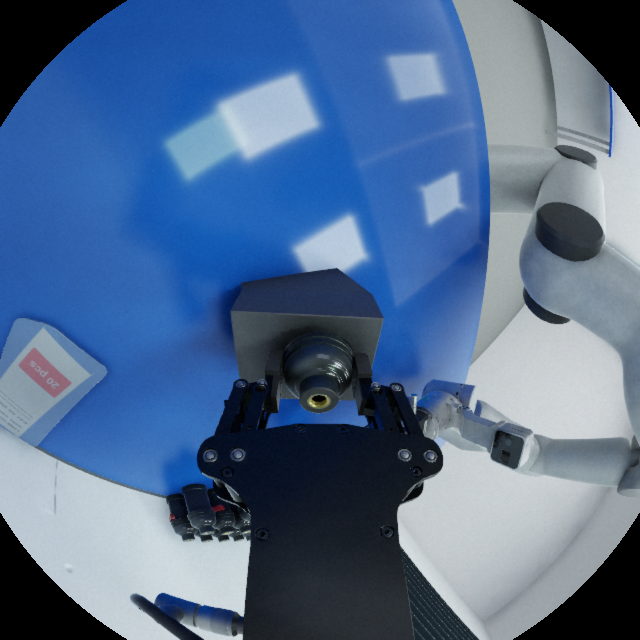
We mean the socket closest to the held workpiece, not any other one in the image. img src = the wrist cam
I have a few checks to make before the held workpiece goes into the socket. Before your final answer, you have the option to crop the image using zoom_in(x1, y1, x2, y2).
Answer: zoom_in(240, 250, 390, 400)
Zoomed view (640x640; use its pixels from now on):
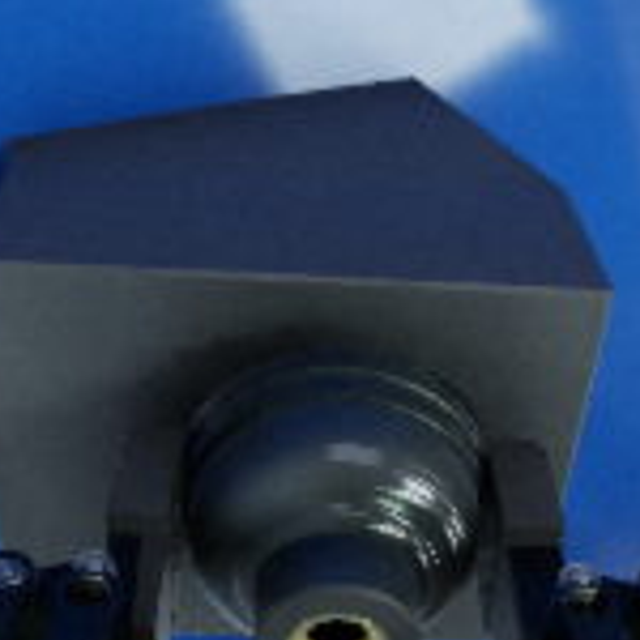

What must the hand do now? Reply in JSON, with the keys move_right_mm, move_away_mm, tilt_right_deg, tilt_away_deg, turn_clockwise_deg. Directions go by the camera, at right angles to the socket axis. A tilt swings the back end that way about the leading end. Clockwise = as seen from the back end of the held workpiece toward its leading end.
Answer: {"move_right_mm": 0.8, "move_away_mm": 7.1, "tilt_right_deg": 0, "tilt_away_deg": 0, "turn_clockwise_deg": 0}
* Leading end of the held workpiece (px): (332, 473)
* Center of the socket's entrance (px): (338, 479)
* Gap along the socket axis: 7 mm
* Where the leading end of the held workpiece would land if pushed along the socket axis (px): (331, 441)
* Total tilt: 0 deg
